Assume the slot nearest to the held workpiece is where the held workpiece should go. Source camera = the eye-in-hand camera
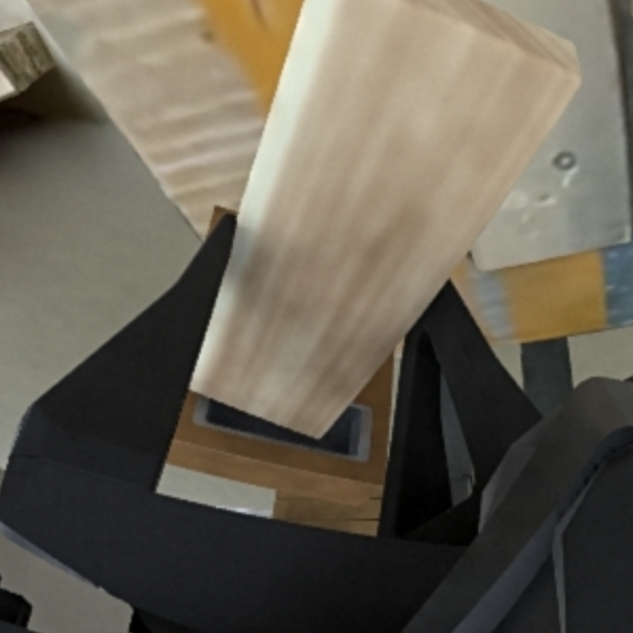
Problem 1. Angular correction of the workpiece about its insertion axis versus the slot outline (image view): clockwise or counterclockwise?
counterclockwise

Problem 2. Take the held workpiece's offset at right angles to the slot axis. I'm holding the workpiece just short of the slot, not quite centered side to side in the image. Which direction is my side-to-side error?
Leftward.

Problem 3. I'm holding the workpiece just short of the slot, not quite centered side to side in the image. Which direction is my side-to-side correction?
Rightward.

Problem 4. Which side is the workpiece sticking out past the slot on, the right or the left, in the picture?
left

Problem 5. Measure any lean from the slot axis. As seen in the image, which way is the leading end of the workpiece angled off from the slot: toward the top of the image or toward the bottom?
bottom

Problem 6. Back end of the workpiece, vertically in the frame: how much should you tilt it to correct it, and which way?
2°, down

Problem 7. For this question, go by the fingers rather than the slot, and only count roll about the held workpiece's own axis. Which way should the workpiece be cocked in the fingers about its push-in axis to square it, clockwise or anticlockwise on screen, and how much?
anticlockwise, 9°

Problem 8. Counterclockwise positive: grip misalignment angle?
-9°

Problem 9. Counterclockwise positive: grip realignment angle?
+9°

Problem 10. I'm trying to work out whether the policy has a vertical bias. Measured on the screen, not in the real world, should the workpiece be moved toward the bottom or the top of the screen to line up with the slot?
Bottom

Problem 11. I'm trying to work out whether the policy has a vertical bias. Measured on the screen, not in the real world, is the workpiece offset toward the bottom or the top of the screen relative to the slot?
Top

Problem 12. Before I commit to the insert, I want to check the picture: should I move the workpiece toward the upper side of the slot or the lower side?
Move it toward the lower side in the picture.
